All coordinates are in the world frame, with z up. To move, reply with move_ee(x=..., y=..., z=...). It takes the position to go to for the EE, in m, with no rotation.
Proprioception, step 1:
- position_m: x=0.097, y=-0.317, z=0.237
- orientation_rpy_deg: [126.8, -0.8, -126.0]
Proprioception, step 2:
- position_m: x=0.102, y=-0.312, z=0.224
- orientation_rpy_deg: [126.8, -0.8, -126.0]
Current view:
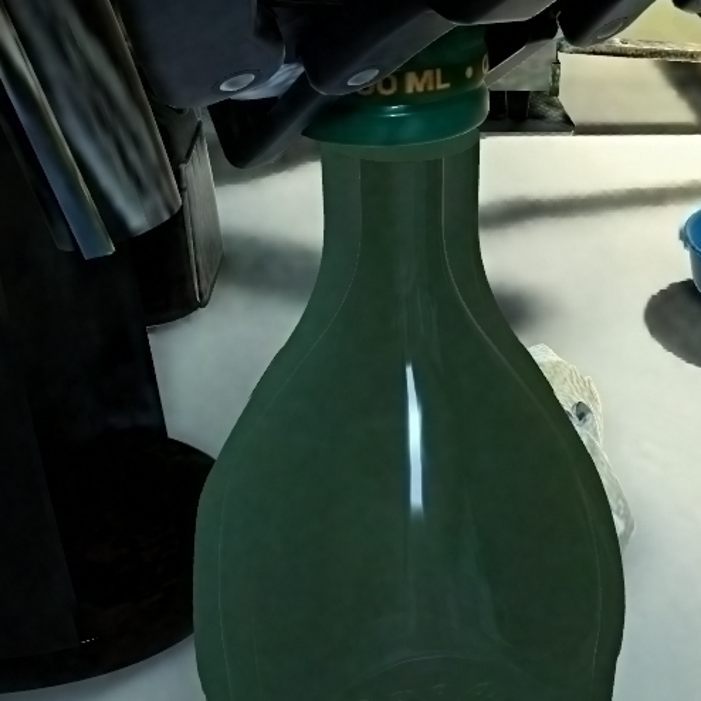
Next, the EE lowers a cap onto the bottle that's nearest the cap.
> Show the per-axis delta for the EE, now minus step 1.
x=0.005, y=0.005, z=-0.013
